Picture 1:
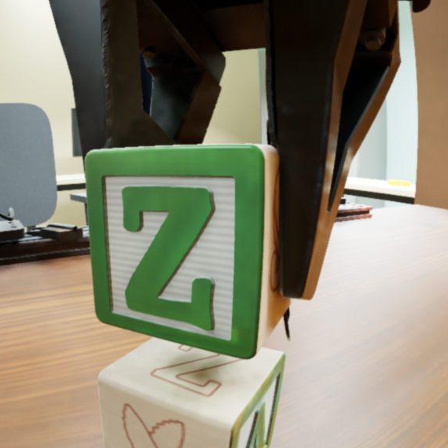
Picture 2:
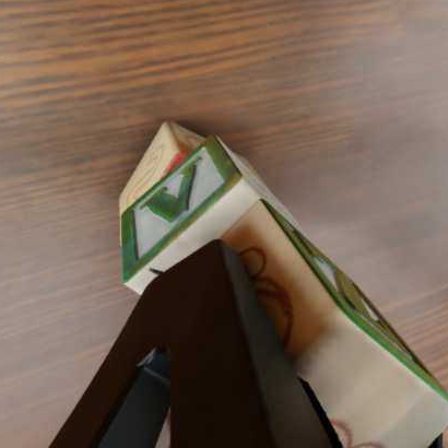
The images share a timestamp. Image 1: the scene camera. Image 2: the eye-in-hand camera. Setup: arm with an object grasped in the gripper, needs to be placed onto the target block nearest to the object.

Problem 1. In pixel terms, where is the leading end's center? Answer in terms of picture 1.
(206, 309)
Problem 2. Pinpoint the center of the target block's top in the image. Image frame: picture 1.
(197, 362)
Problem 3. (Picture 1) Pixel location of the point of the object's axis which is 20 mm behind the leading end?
(206, 205)
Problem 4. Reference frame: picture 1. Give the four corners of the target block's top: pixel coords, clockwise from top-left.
(95, 371), (172, 322), (287, 350), (234, 424)
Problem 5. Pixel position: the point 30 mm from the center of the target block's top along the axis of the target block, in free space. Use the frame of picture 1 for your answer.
(200, 220)
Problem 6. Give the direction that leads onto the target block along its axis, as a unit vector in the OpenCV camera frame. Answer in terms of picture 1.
[0.02, 0.97, 0.23]
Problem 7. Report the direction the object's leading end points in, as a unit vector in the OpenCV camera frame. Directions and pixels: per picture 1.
[0.04, 0.97, 0.24]
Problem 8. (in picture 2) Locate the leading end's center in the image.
(251, 305)
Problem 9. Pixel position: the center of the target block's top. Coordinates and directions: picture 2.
(236, 273)
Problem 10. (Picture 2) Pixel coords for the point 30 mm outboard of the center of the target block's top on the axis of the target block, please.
(285, 391)
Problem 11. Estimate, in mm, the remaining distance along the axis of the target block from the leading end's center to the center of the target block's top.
13.2 mm
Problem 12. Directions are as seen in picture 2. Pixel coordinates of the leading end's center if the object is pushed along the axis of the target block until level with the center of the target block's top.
(233, 263)
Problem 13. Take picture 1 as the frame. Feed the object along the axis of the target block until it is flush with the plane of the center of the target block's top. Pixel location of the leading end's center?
(203, 368)
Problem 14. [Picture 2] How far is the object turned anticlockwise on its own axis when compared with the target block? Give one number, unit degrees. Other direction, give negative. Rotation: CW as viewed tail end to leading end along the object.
2
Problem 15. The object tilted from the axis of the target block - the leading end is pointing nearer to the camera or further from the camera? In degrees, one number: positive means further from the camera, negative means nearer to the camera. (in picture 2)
0
